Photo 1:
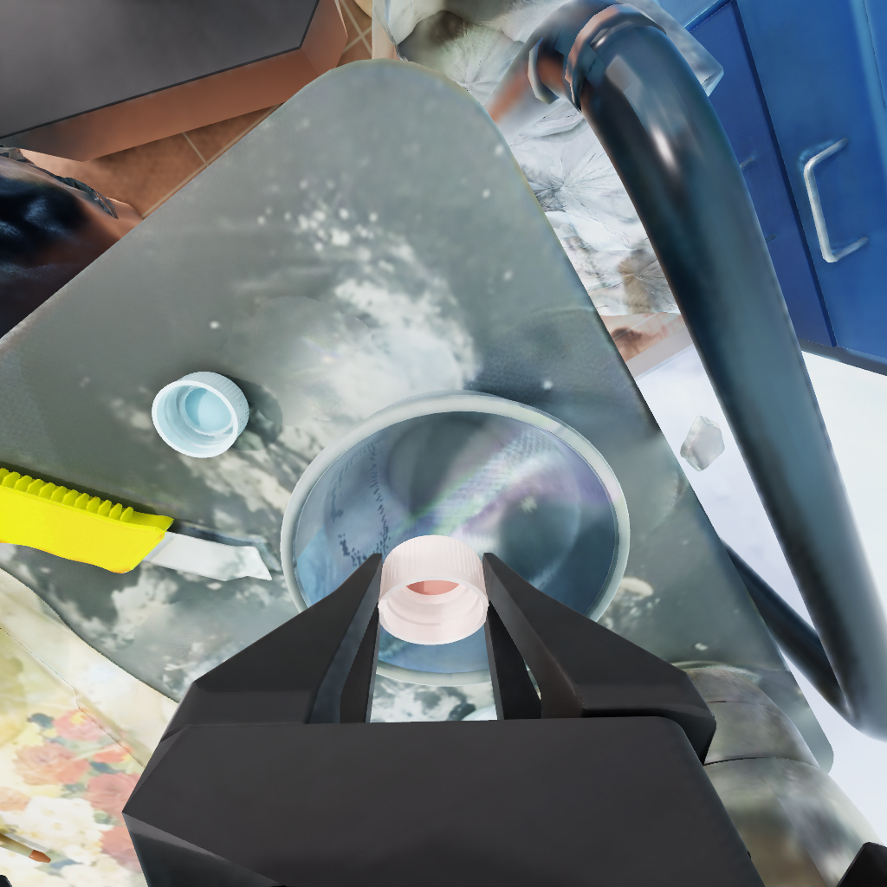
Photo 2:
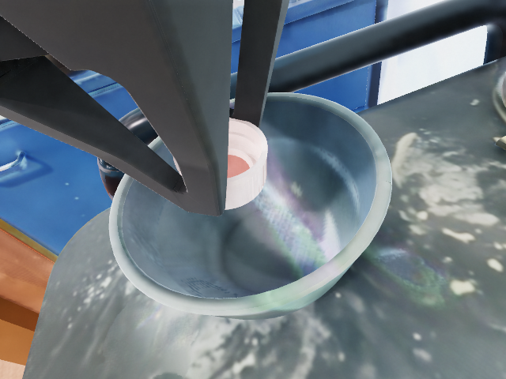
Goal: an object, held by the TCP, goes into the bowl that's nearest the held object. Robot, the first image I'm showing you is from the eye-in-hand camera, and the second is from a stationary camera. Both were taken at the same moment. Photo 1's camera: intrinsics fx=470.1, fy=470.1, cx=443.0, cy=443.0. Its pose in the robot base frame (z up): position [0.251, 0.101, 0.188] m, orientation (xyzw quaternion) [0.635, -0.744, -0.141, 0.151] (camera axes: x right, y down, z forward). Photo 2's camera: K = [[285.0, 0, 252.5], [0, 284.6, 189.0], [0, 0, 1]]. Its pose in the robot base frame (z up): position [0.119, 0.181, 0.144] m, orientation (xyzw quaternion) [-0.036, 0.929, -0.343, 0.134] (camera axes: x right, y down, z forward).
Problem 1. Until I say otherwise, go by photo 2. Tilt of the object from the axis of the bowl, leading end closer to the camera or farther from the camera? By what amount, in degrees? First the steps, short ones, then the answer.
Leading end at (225, 178)
10 mm back along its center line: (222, 159)
If it were straight, that would be at (217, 158)
The difference has a component of 2.1 px closer to the camera
At about 1.81 px/mm, that's 2.1 / 1.81 = 1.2 mm
Its back end leans asin(1.2 / 10) = 7° that way, so its leading end points farther from the camera
So: farther, 7°
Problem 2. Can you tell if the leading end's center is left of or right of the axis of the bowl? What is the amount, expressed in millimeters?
left, 6.1 mm
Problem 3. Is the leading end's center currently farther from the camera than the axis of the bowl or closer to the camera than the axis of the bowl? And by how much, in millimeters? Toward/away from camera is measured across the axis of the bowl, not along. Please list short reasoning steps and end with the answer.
Photo 2: leading end at (225, 178), bowl at (238, 168)
Photo 1: leading end at (432, 567), bowl at (458, 564)
Let g be the gap along the axis, d the offset away from photo 2's camera, and s the offset to the right in photo 2
s ≈ -6.1 mm
In photo 2 it looks -1.8 mm out along the axis: 0.75 g + 0.67 d + 0.02 s = -1.8
In photo 1 it looks -0.1 mm out along the axis: 0.62 g - 0.39 d + 0.68 s = -0.1
Solving: g = 2.9 mm, d = -5.8 mm
So: closer, 5.8 mm
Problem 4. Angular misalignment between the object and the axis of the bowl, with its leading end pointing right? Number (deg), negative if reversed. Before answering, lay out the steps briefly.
Leading end at (225, 178)
10 mm back along its center line: (222, 159)
If it were straight, that would be at (217, 158)
The difference has a component of 4.5 px right
At about 2.86 px/mm, that's 4.5 / 2.86 = 1.6 mm
Its back end leans asin(1.6 / 10) = 9° that way, so its leading end points left
So: -9
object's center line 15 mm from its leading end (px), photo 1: (433, 609)
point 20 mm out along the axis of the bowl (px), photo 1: (463, 610)
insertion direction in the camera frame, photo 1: [-0.05, -0.40, 0.91]
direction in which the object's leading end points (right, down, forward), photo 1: [-0.04, -0.57, 0.82]
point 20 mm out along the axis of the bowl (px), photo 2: (223, 128)
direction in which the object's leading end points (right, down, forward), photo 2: [0.04, 0.61, 0.79]
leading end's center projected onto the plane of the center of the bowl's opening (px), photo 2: (228, 183)
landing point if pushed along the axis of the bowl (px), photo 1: (432, 561)
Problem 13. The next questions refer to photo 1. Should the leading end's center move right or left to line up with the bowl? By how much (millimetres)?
right, 8.1 mm
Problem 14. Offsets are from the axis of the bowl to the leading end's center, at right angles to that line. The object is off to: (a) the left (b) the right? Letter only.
a
